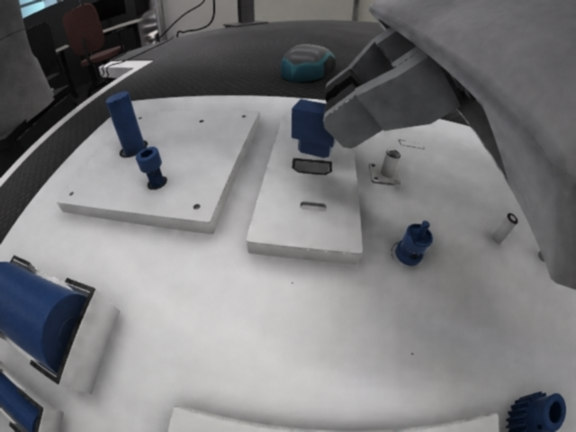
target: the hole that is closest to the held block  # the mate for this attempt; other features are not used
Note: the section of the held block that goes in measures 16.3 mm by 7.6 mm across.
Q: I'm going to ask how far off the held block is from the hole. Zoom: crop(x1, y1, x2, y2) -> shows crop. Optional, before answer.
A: crop(270, 90, 380, 200)
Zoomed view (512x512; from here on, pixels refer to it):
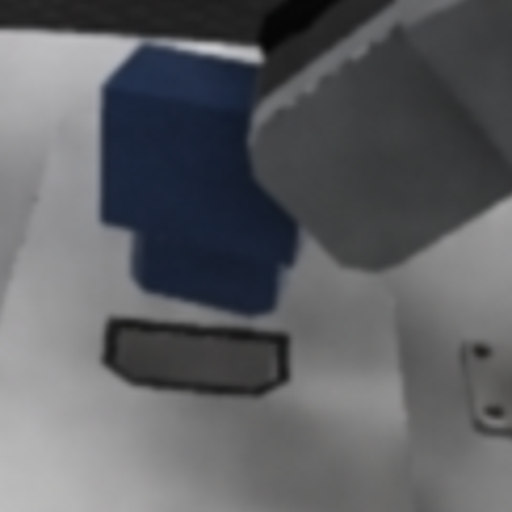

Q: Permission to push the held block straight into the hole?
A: No. Twist the held block 14.8 degrees counterclockwise, as seen from its top. Then guide it straight in.

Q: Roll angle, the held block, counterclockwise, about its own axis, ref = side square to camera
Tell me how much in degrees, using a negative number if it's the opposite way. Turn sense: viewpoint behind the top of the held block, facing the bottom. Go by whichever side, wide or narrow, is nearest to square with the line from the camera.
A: -15.3

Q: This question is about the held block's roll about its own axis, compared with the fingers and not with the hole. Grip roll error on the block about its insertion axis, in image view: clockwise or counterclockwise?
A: clockwise

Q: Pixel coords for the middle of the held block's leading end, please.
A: [206, 285]

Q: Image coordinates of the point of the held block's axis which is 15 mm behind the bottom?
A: [215, 166]

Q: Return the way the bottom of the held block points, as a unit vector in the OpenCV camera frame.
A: [0.00, 0.66, 0.75]

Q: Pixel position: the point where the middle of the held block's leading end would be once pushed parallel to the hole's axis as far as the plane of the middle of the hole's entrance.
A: [200, 355]
